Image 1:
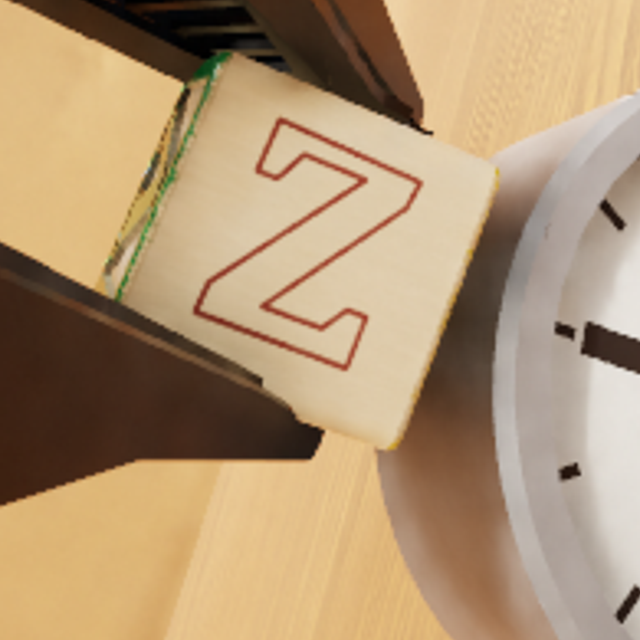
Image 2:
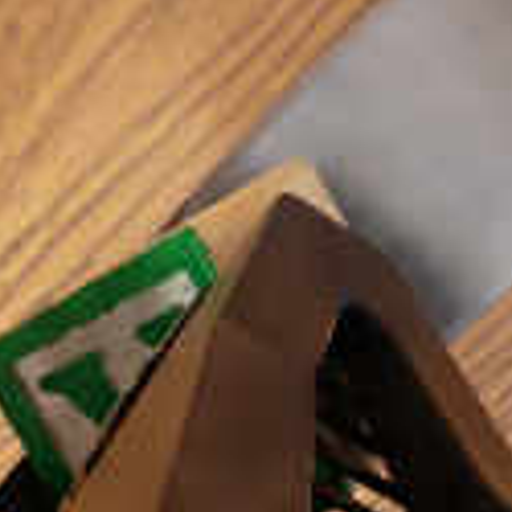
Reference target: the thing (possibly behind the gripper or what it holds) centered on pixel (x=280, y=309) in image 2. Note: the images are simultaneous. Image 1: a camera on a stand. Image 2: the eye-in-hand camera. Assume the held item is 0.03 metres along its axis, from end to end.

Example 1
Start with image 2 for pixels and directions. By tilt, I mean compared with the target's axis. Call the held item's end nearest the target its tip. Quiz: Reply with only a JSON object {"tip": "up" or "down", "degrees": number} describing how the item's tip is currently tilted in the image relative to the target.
{"tip": "down", "degrees": 3}
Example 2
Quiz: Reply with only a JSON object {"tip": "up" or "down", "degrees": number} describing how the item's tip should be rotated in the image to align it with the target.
{"tip": "up", "degrees": 3}
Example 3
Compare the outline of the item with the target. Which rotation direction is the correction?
Counterclockwise
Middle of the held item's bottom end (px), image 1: x=411, y=290
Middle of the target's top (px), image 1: x=440, y=298
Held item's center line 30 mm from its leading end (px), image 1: x=149, y=187
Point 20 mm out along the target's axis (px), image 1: x=274, y=235
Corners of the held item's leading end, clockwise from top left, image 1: x=421, y=160, x=508, y=168, x=397, y=458, x=330, y=391
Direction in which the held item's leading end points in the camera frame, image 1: [0.88, 0.40, 0.27]
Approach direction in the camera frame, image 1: [0.86, 0.39, 0.32]
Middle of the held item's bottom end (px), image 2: x=269, y=325
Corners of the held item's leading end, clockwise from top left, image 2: x=106, y=269, x=306, y=150, x=445, y=385, x=236, y=485
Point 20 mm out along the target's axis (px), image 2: x=213, y=378
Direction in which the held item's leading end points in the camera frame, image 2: [0.36, -0.27, 0.89]
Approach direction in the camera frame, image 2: [0.34, -0.32, 0.89]
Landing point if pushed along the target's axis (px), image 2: x=280, y=313
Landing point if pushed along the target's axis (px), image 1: x=440, y=301
